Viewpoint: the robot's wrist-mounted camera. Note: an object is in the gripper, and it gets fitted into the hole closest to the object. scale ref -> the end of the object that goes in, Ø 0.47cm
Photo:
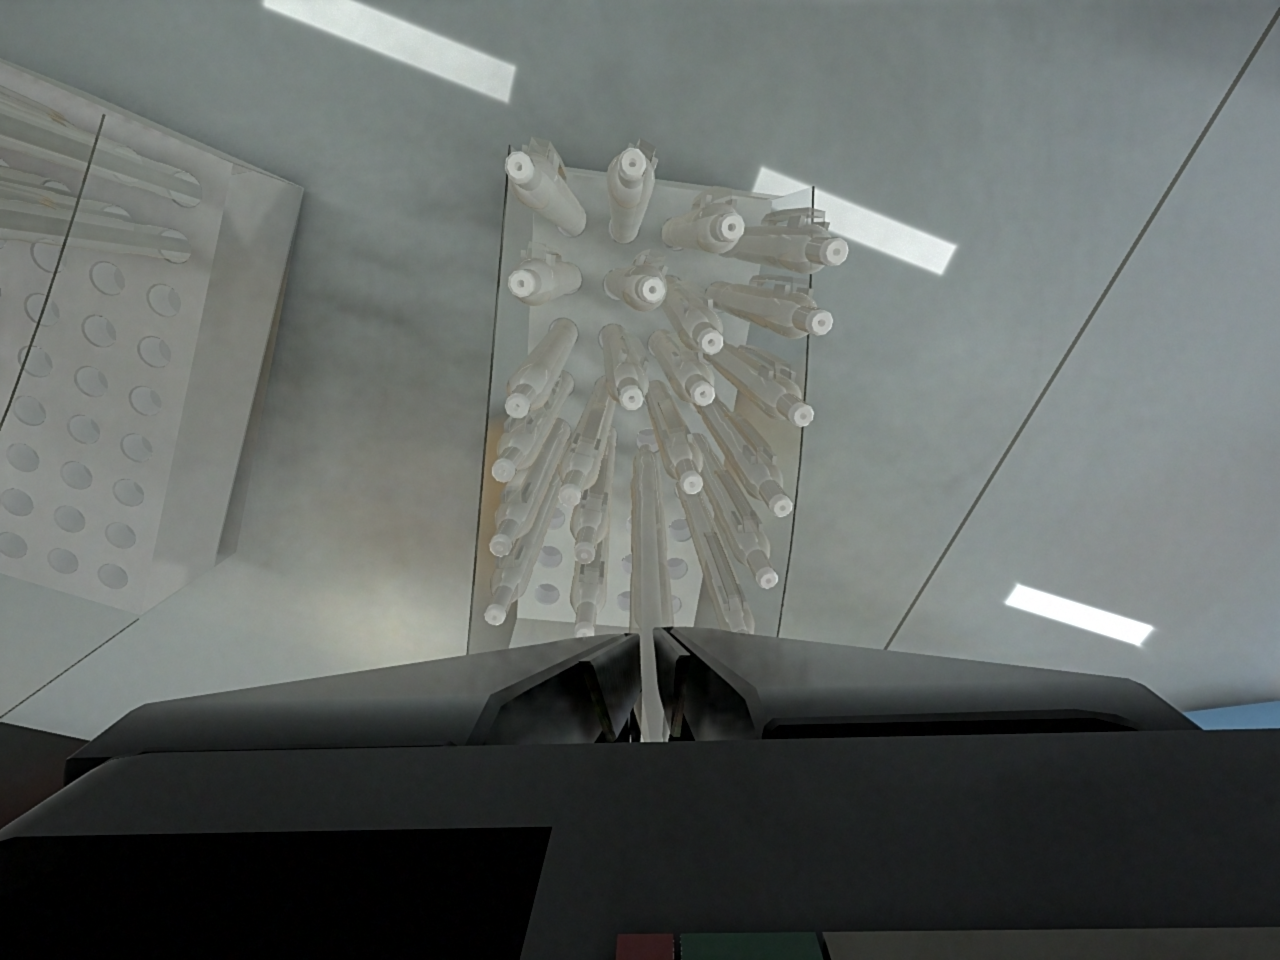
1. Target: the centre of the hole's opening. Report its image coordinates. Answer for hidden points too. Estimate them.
(649, 441)
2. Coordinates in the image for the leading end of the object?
(645, 448)
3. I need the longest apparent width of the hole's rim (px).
26 px
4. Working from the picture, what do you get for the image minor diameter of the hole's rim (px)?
24 px
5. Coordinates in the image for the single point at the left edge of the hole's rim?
(636, 442)
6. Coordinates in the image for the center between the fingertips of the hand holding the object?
(653, 674)
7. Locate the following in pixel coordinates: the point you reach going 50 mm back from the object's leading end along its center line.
(647, 506)
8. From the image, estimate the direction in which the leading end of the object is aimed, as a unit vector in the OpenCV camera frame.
[0.00, -0.39, 0.92]
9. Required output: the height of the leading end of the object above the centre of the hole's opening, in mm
2.3 mm
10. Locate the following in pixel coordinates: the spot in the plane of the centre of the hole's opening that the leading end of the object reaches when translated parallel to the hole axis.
(645, 446)
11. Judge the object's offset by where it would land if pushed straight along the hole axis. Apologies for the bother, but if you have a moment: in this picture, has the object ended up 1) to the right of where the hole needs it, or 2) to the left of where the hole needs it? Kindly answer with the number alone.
2
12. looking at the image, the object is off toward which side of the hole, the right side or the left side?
the left side
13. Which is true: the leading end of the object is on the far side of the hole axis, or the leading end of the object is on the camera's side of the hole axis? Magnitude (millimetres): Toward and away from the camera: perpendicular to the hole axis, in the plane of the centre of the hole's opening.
Far side, 1.7 mm
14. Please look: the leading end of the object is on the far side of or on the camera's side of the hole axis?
Far side
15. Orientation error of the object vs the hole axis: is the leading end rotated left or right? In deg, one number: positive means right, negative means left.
0.9
